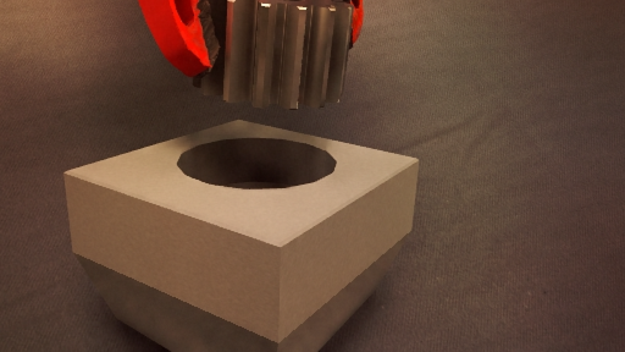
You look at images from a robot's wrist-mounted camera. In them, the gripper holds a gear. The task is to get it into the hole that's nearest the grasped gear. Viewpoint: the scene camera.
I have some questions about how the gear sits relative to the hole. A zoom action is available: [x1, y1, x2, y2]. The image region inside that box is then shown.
[90, 0, 430, 340]
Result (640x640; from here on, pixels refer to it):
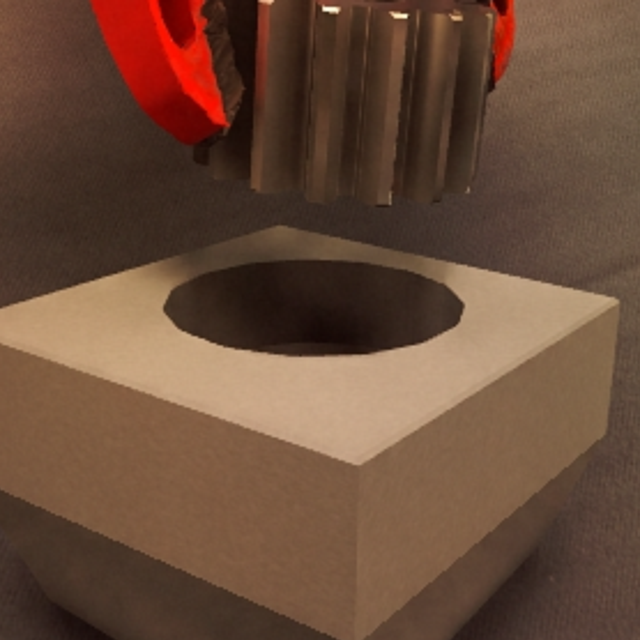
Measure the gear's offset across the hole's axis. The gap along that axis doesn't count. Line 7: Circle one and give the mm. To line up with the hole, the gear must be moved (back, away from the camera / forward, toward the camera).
Forward, toward the camera, 6 mm
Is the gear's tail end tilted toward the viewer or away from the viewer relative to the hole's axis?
toward
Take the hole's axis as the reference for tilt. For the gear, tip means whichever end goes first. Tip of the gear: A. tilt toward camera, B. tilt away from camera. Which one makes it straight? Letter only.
A
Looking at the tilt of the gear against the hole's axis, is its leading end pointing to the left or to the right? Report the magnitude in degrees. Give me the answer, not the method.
3 degrees left
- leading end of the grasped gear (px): (336, 167)
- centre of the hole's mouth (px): (315, 301)
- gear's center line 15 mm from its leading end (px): (344, 66)
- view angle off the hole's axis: 71 degrees
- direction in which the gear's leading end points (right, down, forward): [-0.10, 0.92, 0.37]
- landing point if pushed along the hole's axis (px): (334, 289)
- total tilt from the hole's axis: 4 degrees
